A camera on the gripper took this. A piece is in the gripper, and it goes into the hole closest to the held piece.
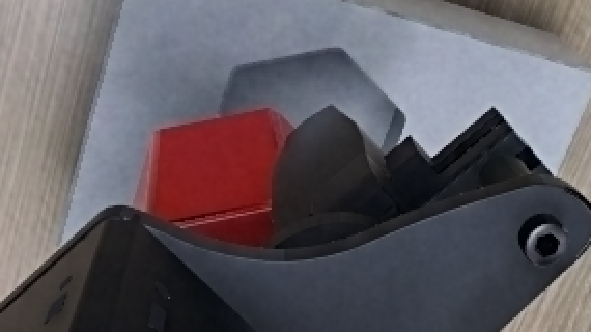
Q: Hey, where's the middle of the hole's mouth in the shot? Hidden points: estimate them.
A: (304, 142)

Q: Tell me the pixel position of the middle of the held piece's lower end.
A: (237, 209)

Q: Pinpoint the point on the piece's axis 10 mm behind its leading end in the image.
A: (239, 233)

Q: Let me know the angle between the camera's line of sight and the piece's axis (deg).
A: 26.2°

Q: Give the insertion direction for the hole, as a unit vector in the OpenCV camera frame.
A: [-0.11, -0.37, 0.92]

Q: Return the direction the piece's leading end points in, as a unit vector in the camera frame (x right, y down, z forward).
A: [-0.11, -0.37, 0.92]

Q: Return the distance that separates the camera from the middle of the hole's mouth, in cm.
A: 21.4 cm

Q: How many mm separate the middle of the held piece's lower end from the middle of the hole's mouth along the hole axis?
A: 24.9 mm

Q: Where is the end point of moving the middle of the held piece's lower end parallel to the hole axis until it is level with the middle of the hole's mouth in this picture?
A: (232, 158)

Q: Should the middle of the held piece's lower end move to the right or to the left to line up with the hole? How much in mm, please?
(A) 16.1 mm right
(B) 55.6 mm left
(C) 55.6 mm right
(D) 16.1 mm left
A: A

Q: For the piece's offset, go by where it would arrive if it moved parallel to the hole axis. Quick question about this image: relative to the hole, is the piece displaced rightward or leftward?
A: It's displaced leftward.

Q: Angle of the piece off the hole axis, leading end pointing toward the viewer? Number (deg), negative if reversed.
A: -0.3

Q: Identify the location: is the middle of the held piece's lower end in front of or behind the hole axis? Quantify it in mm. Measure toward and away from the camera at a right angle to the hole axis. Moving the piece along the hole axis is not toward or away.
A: behind, 0.7 mm
